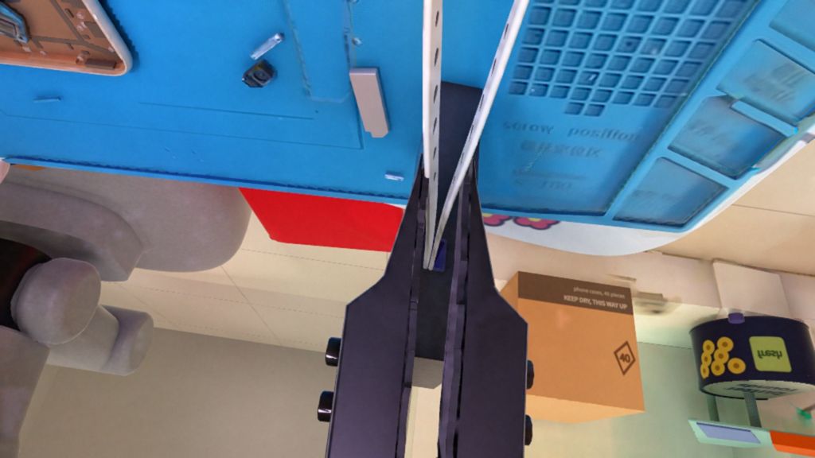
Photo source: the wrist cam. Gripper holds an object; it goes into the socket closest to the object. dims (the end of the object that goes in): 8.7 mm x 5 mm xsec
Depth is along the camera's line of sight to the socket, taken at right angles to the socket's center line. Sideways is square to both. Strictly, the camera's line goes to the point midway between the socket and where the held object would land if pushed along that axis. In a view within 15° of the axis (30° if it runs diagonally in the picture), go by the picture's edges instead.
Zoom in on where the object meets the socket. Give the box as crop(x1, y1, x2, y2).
crop(380, 200, 480, 300)
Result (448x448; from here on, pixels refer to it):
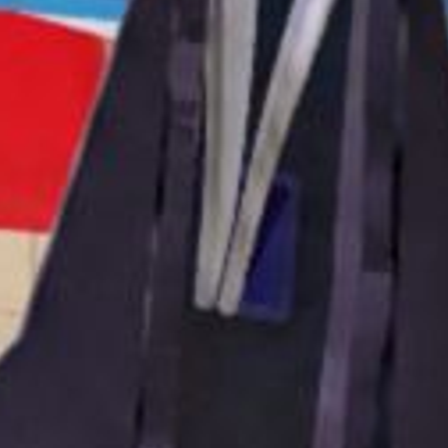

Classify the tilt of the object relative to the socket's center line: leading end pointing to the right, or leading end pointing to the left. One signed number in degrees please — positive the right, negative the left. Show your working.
Leading end at (225,262)
30 mm back along its center line: (268,26)
If it were straight, that would be at (325,49)
The difference has a component of 60.8 px to the left
At about 18.05 px/mm, that's 60.8 / 18.05 = 3.4 mm
Its rear end leans asin(3.4 / 30) = 7° that way, so its leading end points to the right
=> 7

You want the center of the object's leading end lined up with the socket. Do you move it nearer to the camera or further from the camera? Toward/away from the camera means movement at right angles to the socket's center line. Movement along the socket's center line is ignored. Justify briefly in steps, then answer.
Leading end at (225,262), socket at (247,240)
Gap along the axis ≈ 3.4 mm
Pushed straight in, it lands at (216,282)
Its miss has a component of 51.2 px nearer to the camera
Scale that way ≈ 12.87 px/mm
Offset = 51.2 / 12.87 = 4.0 mm
=> further

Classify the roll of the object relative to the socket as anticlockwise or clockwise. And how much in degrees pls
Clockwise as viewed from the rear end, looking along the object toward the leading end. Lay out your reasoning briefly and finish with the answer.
Across its leading end, its midline runs from (204,257) to (246,267)
Matched to the socket, that would run from (204,260) to (247,265)
So it's rolled about 7° clockwise
=> clockwise, 7°
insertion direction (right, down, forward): [-0.14, 0.45, 0.88]
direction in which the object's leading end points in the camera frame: [-0.04, 0.49, 0.87]
